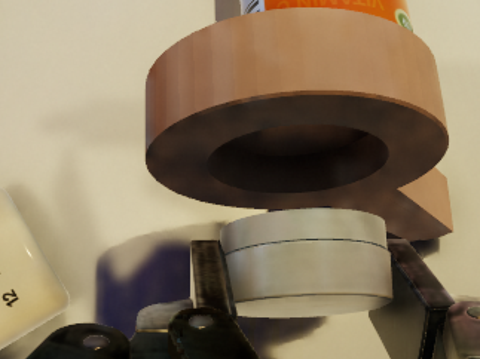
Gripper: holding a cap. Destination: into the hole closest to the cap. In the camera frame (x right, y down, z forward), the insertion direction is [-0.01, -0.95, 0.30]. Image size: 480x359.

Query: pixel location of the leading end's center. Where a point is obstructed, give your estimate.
x=302, y=230
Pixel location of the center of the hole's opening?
x=298, y=162
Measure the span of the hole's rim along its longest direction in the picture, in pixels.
182
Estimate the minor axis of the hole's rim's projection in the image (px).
68
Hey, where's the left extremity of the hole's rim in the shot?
x=207, y=169
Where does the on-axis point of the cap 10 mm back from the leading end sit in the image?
x=304, y=273
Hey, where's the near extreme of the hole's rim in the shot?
x=295, y=124
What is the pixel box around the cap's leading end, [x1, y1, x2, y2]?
[220, 208, 384, 247]
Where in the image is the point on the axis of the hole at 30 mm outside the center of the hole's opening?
x=306, y=288
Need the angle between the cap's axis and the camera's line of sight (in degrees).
77
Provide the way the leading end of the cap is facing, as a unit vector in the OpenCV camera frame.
[-0.01, -0.97, 0.24]
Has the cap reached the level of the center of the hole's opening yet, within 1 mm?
No
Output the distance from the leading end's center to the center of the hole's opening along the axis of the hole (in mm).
16.4
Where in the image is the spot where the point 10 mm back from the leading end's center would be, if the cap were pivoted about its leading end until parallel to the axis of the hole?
x=305, y=272
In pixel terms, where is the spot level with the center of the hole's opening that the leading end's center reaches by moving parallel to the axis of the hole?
x=297, y=162
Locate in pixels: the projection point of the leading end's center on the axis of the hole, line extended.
x=303, y=229
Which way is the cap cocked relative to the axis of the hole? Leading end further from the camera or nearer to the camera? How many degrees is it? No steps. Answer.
3° nearer
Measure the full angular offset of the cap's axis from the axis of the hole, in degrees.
3
